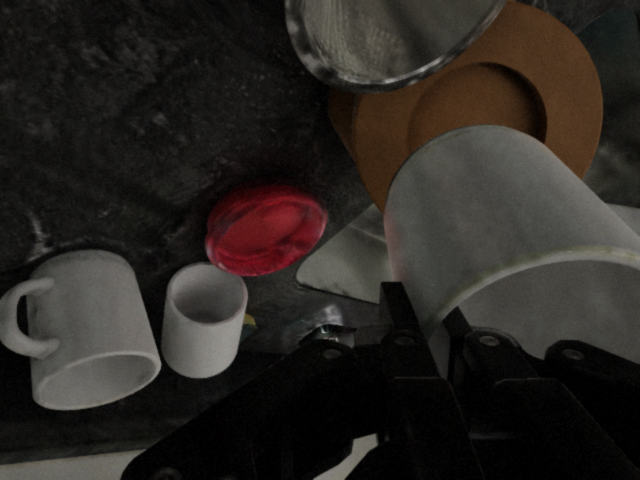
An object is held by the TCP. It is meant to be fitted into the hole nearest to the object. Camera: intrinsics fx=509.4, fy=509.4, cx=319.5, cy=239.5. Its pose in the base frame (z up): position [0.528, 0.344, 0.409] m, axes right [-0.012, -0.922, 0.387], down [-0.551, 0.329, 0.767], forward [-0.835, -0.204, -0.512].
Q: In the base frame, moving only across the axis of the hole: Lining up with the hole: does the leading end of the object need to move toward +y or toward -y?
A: -y

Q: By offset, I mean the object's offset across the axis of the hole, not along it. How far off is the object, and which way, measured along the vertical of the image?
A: 12 mm toward the bottom

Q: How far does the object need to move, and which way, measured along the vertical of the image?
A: 12 mm toward the top

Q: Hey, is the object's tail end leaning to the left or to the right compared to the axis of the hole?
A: right

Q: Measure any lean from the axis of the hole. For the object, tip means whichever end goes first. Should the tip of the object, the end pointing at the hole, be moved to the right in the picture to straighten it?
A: Yes

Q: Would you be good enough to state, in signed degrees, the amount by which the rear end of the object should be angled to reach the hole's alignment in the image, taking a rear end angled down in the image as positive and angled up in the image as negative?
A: -12.6°

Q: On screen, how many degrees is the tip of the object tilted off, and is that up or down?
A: 12.6°, up

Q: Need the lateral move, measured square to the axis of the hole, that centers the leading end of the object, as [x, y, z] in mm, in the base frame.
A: [10.3, -23.4, 3.2]

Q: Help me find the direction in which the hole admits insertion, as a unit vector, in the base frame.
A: [-0.55, -0.34, -0.76]

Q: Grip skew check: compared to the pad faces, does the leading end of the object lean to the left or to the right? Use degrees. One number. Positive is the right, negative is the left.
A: -0.5
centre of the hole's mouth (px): (476, 135)
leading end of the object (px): (468, 201)
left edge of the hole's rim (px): (406, 134)
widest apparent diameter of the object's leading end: 174 px
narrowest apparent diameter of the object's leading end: 136 px
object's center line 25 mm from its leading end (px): (483, 234)
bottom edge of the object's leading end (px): (454, 266)
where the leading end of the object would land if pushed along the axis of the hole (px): (434, 155)
